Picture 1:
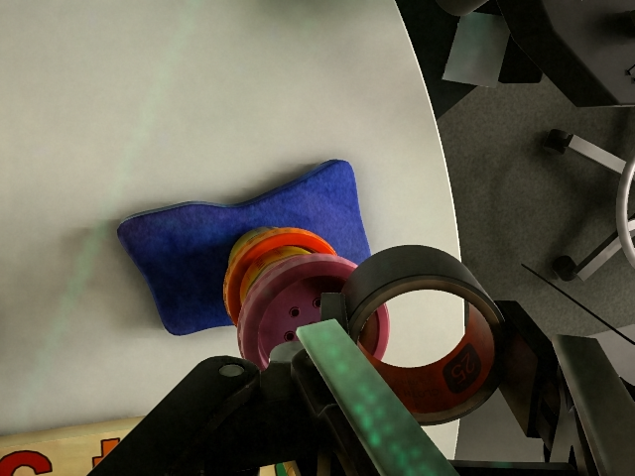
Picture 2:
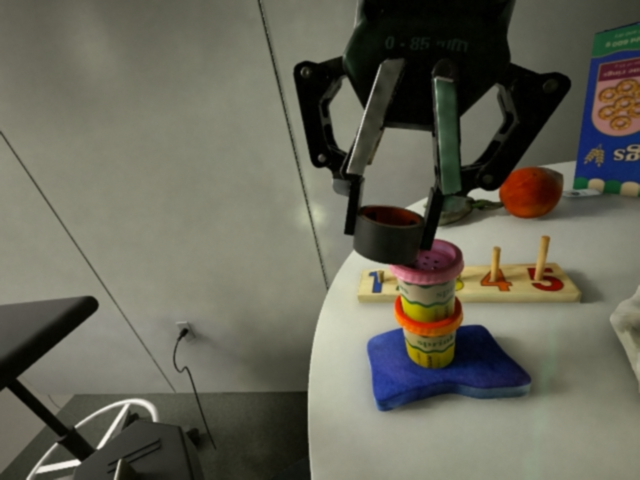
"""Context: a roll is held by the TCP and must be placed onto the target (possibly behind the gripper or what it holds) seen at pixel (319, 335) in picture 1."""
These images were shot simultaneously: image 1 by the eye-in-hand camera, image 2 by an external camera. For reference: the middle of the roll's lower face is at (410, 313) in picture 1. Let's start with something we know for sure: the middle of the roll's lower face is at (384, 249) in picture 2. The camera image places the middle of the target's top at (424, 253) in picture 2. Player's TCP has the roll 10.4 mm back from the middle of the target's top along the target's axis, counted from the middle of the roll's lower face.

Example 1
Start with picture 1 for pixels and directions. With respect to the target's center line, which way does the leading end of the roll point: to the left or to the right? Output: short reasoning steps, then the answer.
Leading end at (410, 313)
20 mm back along its center line: (421, 343)
If it were straight, that would be at (439, 335)
The difference has a component of 16.5 px to the left
At about 3.27 px/mm, that's 16.5 / 3.27 = 5.0 mm
Its back end leans asin(5.0 / 20) = 14° that way, so its leading end points to the right
So: right
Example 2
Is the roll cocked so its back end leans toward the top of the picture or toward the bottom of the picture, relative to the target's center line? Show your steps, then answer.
Leading end at (410, 313)
20 mm back along its center line: (421, 343)
If it were straight, that would be at (439, 335)
The difference has a component of 6.7 px toward the bottom of the picture
At about 3.37 px/mm, that's 6.7 / 3.37 = 2.0 mm
Its back end leans asin(2.0 / 20) = 6° that way, so its leading end points toward the top of the picture
So: down
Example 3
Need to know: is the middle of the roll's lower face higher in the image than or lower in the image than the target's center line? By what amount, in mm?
higher, 8.5 mm
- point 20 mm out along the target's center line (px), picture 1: (337, 360)
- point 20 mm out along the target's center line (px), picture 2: (423, 228)
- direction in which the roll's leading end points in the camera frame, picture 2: [-0.07, 0.90, 0.42]
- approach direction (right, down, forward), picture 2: [0.21, 0.87, 0.44]
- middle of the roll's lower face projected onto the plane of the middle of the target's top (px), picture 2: (386, 261)
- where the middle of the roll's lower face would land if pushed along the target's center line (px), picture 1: (397, 304)
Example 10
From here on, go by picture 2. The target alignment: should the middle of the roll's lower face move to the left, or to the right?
right
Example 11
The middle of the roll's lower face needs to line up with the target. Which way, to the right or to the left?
right
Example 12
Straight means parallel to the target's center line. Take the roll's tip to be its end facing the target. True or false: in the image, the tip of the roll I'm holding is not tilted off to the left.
False
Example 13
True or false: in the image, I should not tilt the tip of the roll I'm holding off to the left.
True
